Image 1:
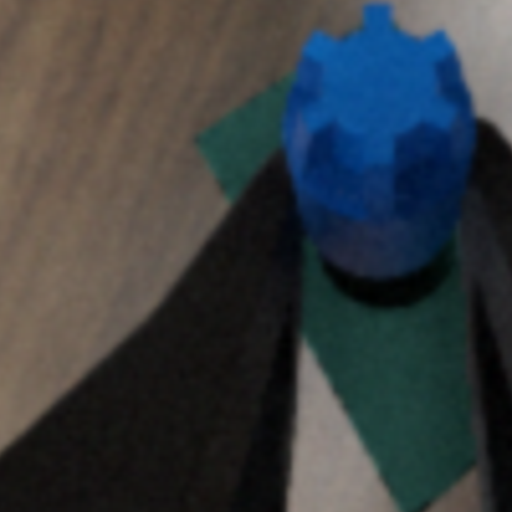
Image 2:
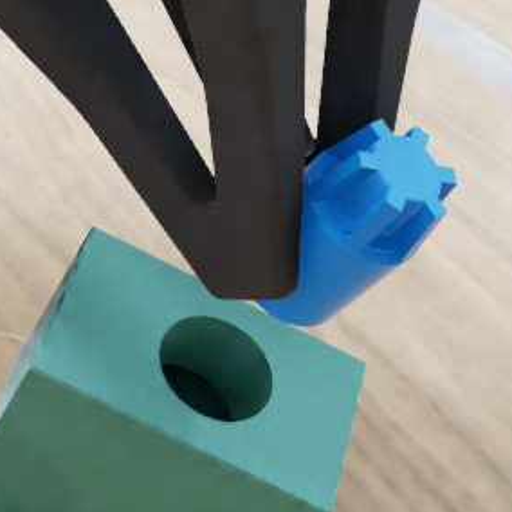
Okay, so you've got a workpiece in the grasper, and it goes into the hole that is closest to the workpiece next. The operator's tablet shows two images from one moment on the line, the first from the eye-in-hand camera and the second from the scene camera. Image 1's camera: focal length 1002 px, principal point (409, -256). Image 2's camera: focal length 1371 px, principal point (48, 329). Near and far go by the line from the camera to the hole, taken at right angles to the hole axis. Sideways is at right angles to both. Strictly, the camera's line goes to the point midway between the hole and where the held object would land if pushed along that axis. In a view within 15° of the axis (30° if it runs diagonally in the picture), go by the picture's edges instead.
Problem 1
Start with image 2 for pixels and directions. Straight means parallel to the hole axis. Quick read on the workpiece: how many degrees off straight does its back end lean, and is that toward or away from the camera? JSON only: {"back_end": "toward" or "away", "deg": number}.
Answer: {"back_end": "toward", "deg": 3}
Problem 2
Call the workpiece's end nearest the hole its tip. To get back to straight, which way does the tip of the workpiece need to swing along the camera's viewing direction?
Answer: Toward the camera
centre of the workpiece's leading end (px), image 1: (380, 190)
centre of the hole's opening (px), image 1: (387, 223)
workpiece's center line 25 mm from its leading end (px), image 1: (379, 96)
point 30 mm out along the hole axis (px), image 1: (385, 175)
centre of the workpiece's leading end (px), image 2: (289, 272)
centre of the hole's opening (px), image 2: (216, 367)
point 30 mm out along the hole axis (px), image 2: (304, 257)
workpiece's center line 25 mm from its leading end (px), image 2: (391, 182)
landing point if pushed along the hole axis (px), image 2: (217, 363)
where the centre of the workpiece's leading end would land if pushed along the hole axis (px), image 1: (383, 228)
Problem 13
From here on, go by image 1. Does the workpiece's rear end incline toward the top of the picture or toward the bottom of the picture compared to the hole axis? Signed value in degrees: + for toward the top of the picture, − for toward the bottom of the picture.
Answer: +8
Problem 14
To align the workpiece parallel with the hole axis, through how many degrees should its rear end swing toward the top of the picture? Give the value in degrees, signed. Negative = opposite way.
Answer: -8
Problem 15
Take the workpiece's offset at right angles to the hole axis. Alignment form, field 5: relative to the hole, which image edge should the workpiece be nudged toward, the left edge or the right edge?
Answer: Right edge
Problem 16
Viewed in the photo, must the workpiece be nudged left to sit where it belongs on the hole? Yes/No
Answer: No
